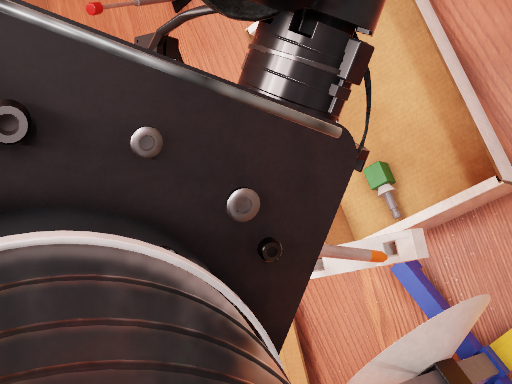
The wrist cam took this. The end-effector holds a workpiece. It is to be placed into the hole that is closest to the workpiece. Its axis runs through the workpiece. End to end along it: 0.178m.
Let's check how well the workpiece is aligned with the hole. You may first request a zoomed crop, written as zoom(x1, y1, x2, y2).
zoom(320, 210, 420, 310)
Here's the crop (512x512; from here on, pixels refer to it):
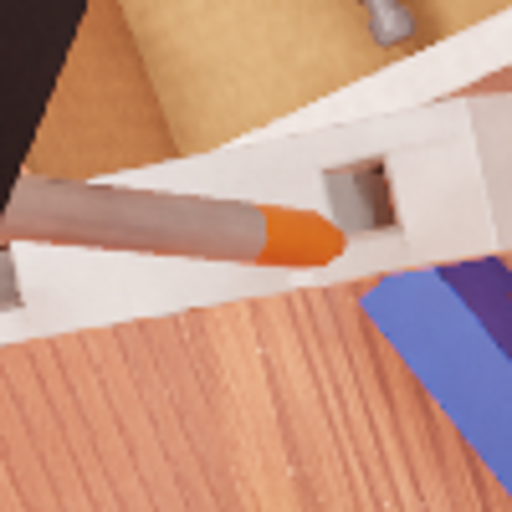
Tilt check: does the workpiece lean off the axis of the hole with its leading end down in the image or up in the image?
down
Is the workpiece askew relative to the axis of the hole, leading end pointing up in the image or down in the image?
down
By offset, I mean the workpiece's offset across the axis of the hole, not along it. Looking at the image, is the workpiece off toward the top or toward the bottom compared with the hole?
It's off toward the bottom of the image.
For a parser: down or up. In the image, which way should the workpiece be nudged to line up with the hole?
up
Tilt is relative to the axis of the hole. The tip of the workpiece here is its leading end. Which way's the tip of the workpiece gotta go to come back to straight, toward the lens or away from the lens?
Away
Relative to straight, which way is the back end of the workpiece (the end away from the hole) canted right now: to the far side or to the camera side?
Far side
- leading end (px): (335, 243)
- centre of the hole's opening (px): (357, 200)
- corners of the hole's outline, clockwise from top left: (318, 172), (382, 158), (397, 228), (333, 241)
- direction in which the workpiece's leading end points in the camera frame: [0.71, 0.14, 0.69]
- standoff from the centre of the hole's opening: 4.3 mm
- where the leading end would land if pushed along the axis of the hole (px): (357, 241)
